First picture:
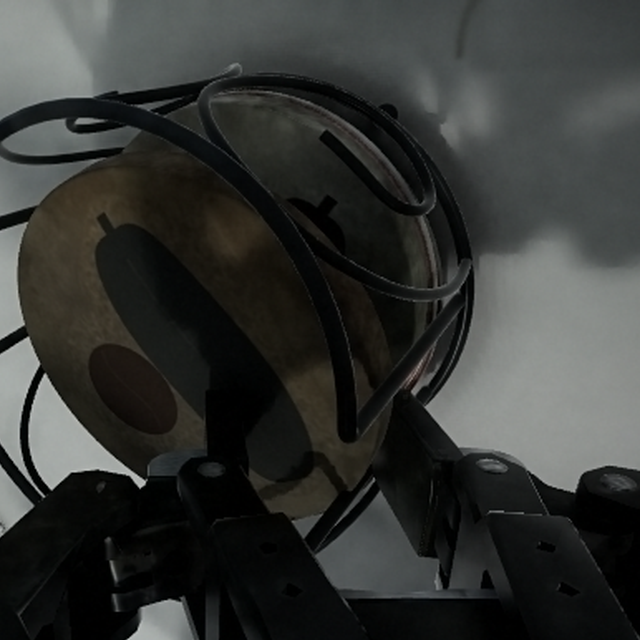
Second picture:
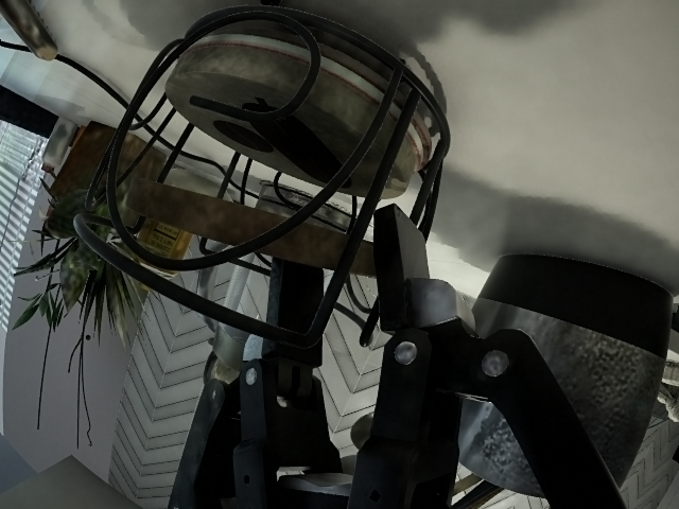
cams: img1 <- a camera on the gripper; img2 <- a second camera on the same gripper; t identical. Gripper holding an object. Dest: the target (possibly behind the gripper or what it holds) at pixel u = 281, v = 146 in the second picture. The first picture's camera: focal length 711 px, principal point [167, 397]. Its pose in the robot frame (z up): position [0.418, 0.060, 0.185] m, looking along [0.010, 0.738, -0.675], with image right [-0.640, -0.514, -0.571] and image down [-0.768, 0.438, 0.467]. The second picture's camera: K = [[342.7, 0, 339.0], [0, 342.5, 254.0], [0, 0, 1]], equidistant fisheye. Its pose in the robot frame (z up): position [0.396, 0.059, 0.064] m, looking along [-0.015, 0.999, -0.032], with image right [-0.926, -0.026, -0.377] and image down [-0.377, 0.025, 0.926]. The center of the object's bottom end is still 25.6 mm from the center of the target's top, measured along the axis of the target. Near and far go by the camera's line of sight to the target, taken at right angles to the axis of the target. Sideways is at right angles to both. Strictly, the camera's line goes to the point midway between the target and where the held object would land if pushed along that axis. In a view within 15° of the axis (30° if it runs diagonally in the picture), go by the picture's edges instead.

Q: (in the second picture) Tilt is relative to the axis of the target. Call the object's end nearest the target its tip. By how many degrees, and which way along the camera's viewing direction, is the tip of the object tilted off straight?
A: 3° toward the camera

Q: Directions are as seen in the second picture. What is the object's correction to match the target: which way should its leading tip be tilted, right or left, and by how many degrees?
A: Right, 7 degrees

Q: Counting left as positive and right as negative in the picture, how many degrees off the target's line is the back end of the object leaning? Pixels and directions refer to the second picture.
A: -7°

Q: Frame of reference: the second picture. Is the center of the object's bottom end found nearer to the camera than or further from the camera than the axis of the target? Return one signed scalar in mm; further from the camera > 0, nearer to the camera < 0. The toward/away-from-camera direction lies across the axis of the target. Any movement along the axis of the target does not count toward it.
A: -2.2

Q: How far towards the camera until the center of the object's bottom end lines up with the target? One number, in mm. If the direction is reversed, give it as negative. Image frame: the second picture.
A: -2.2
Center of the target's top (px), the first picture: [233, 295]
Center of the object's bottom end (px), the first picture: [196, 348]
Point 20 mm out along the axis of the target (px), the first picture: [193, 324]
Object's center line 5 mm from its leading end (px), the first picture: [185, 359]
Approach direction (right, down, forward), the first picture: [0.57, -0.47, 0.68]
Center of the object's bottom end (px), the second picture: [266, 212]
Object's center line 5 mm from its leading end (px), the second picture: [262, 225]
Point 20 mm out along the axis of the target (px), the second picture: [259, 194]
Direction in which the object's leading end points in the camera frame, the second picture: [0.27, -0.96, -0.05]
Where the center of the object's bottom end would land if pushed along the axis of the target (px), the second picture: [293, 150]
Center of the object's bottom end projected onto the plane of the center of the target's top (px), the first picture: [247, 308]

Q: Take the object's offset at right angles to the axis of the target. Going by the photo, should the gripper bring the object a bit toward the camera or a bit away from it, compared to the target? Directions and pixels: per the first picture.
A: A bit away from the camera, 1.3 mm.

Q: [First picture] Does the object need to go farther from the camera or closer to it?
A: Farther from the camera, by 1.3 mm.
